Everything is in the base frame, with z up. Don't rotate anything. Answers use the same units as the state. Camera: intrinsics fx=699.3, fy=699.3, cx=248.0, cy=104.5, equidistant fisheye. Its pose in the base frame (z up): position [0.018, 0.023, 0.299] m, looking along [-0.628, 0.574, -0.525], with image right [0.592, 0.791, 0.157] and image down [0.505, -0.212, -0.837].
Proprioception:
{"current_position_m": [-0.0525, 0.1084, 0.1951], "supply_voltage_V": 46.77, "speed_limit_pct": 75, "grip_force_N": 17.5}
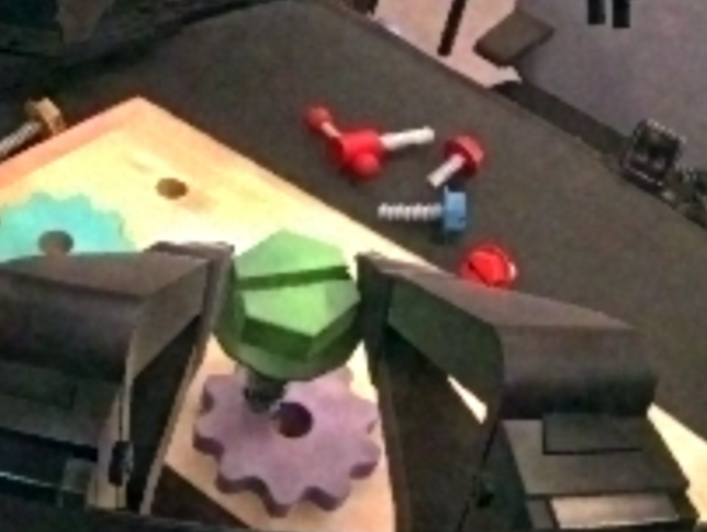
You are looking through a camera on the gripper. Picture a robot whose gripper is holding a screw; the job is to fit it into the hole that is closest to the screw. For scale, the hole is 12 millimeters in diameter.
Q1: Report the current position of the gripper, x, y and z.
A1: [-0.0525, 0.1084, 0.1951]
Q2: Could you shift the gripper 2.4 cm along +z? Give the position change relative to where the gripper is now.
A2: [0.0000, 0.0000, 0.0240]
